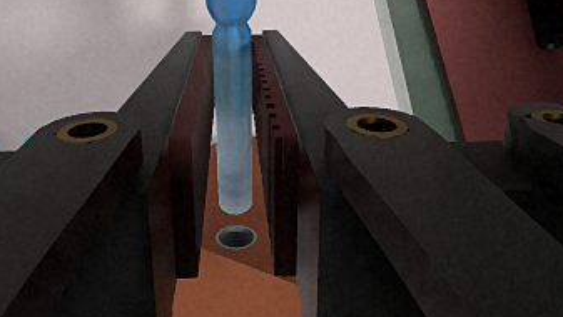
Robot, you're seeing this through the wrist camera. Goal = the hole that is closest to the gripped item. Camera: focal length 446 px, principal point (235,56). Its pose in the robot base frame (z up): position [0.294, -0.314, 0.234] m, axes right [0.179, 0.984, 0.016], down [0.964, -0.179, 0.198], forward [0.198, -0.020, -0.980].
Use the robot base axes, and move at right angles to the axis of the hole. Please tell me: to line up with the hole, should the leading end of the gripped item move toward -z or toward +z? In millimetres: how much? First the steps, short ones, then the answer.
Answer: Move to the right ≈ 0.0 mm, along [0.15, 0.99, 0.00]
Move further from the camera ≈ 2.6 mm, along [0.00, 0.00, -1.00]
z: 0.0 × 0.0 + 2.6 × -1.0 = -2.6 mm
=> -z, 2.6 mm

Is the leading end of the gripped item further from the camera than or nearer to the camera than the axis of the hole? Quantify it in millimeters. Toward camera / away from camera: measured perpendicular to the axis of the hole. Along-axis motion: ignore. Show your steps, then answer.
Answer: Leading end at (235,202), hole at (236,236)
Gap along the axis ≈ 14.0 mm
Pushed straight in, it lands at (236,241)
Its miss has a component of 4.6 px nearer to the camera
Scale that way ≈ 1.81 px/mm
Offset = 4.6 / 1.81 = 2.5 mm
=> Nearer, 2.5 mm

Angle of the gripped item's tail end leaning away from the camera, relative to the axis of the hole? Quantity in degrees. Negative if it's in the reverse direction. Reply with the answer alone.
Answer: -12

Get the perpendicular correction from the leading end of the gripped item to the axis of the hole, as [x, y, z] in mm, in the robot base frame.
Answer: [0.0, 0.0, -2.6]

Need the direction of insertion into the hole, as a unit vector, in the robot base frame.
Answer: [0.99, -0.15, 0.00]

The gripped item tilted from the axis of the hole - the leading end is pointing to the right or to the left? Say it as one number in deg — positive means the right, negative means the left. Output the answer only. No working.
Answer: 0

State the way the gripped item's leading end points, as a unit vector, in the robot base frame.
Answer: [0.96, -0.15, -0.21]

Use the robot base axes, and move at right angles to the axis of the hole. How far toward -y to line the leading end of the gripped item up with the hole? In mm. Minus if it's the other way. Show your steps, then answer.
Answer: Move to the right ≈ 0.0 mm, along [0.15, 0.99, 0.00]
Move further from the camera ≈ 2.6 mm, along [0.00, 0.00, -1.00]
y: 0.0 × 0.99 + 2.6 × 0.0 = 0.0 mm
=> 0.0

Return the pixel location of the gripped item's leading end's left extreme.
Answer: (219,202)

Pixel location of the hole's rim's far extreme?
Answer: (236,226)

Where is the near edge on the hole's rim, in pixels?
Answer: (236,247)

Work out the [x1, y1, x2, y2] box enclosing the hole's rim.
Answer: [218, 226, 254, 247]

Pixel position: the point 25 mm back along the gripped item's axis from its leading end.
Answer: (234,137)

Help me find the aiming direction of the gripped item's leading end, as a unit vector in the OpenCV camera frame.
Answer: [0.02, 0.91, 0.40]

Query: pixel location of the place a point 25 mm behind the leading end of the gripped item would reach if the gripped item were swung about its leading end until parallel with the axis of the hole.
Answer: (233,129)
